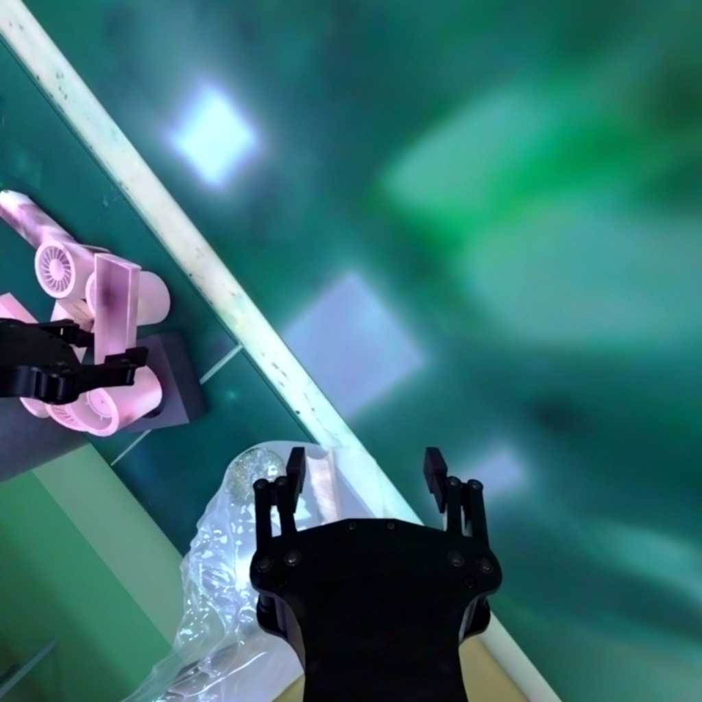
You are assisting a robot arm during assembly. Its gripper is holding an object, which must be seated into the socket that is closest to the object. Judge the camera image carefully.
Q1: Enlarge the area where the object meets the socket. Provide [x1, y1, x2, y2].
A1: [60, 300, 240, 480]
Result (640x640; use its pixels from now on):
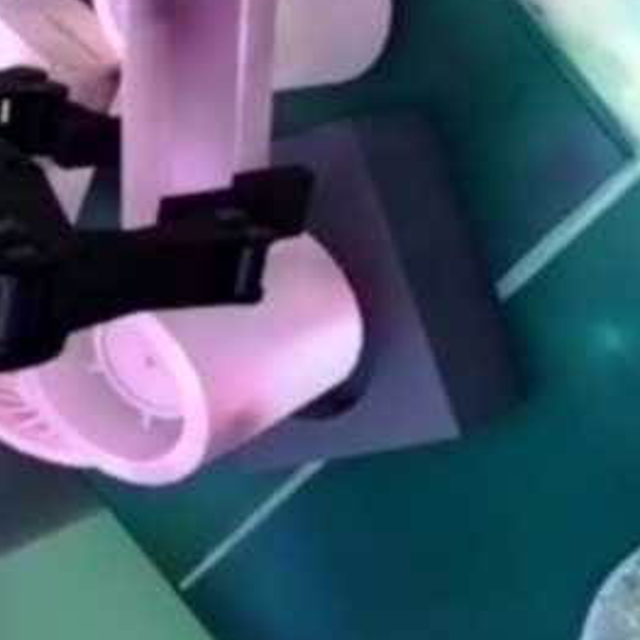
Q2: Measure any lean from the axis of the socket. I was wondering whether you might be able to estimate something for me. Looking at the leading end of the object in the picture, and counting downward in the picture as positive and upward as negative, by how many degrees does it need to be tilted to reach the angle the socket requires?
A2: +7°
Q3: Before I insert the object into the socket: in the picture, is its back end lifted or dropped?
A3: Dropped
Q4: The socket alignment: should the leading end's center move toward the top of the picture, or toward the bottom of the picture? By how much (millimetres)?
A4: down, 9.8 mm
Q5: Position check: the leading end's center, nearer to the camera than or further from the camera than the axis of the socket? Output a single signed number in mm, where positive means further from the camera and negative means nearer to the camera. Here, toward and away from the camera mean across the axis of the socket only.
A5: -24.2
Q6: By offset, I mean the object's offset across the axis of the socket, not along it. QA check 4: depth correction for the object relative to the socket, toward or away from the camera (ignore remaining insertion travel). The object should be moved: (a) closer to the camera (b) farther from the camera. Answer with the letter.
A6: b
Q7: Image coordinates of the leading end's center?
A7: (274, 302)
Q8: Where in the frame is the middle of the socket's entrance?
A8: (293, 329)
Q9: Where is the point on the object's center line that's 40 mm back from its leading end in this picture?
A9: (138, 367)
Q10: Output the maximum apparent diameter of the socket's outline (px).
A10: 197 px
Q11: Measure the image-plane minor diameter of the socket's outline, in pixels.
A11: 146 px
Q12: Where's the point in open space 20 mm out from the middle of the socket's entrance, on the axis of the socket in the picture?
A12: (234, 351)
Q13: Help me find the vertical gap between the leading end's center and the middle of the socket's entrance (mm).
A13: 21.0 mm
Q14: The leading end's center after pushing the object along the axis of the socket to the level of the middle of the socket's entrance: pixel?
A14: (335, 282)
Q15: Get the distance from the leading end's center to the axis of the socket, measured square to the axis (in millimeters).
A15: 26.1 mm
